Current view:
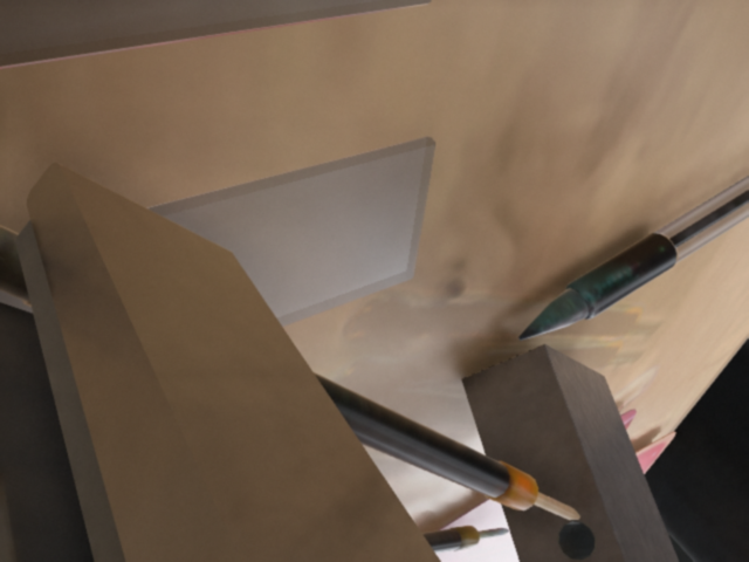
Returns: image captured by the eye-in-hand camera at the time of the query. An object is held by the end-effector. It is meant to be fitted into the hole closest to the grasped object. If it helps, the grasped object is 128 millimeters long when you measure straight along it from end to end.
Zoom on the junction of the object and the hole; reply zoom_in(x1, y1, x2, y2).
zoom_in(510, 422, 650, 562)
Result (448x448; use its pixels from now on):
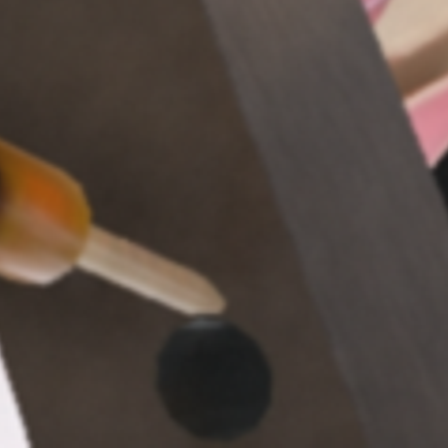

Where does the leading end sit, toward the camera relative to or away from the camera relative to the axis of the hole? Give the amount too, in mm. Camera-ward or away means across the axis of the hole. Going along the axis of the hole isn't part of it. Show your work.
Leading end at (217, 304), hole at (213, 380)
Gap along the axis ≈ 2.0 mm
Pushed straight in, it lands at (226, 303)
Its miss has a component of 26.5 px toward the camera
Scale that way ≈ 16.92 px/mm
Offset = 26.5 / 16.92 = 1.6 mm
Answer: 1.6 mm toward

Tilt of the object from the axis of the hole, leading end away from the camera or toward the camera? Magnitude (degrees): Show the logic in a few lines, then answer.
Leading end at (217, 304)
20 mm back along its center line: (48, 228)
If it were straight, that would be at (105, 310)
The difference has a component of 47.1 px away from the camera
At about 18.63 px/mm, that's 47.1 / 18.63 = 2.5 mm
Its rear end leans asin(2.5 / 20) = 7° that way, so its leading end points toward the camera
Answer: 7 degrees toward

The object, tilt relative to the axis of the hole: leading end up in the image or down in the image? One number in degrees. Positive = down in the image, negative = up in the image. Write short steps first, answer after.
Leading end at (217, 304)
20 mm back along its center line: (48, 228)
If it were straight, that would be at (105, 310)
The difference has a component of 88.6 px up in the image
At about 20.23 px/mm, that's 88.6 / 20.23 = 4.4 mm
Its rear end leans asin(4.4 / 20) = 13° that way, so its leading end points down in the image
Answer: 13

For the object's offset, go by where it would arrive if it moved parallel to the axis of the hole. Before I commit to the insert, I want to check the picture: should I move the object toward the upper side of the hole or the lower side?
Move it toward the lower side in the picture.
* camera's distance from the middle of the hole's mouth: 15.5 cm
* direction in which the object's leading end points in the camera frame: [0.62, 0.41, 0.67]
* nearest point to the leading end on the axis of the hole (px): (203, 381)
